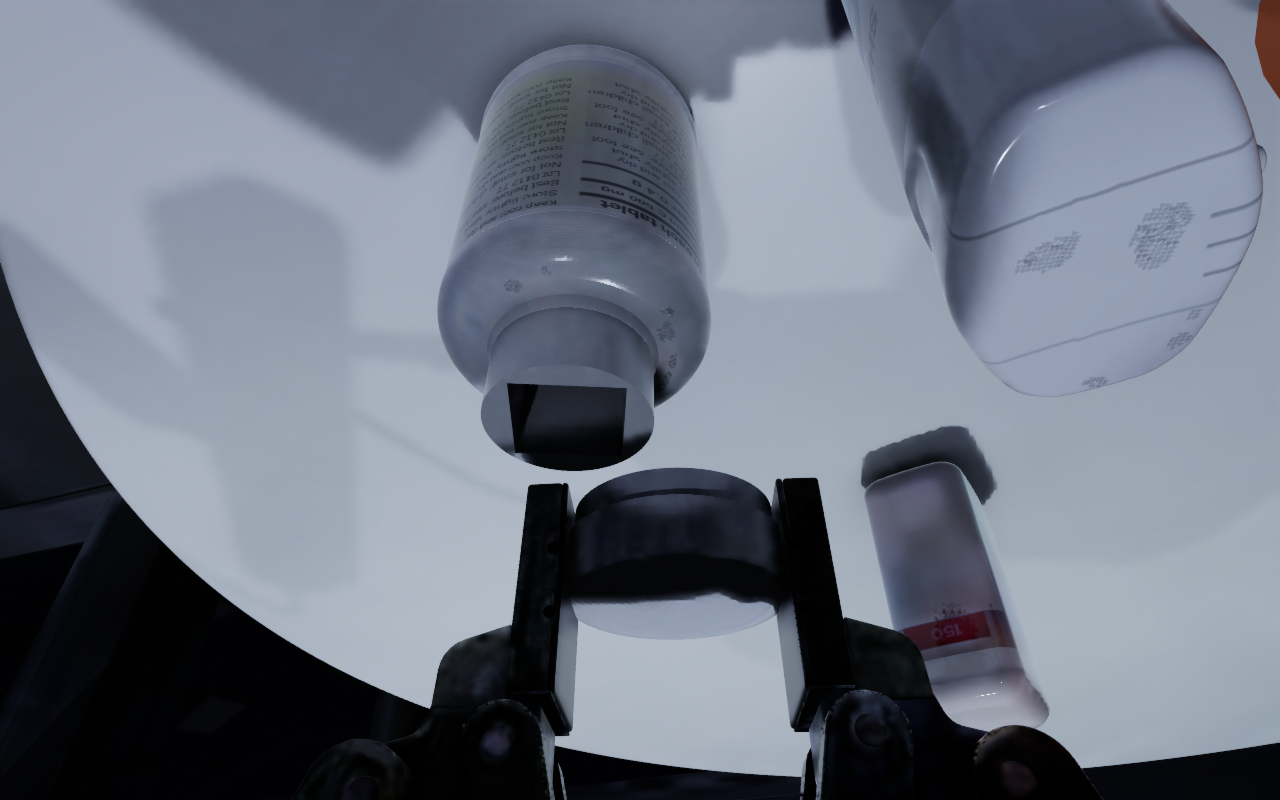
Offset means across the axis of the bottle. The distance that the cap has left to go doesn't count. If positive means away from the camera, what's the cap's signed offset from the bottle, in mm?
+11 mm
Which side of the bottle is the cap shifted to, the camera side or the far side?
The far side, 11 mm.
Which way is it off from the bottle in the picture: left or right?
Right
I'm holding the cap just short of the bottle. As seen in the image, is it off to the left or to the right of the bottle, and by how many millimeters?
To the right, 20 mm
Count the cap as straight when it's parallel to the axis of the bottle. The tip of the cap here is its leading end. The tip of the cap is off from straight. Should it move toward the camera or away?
away
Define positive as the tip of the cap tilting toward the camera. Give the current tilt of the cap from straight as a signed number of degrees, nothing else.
3
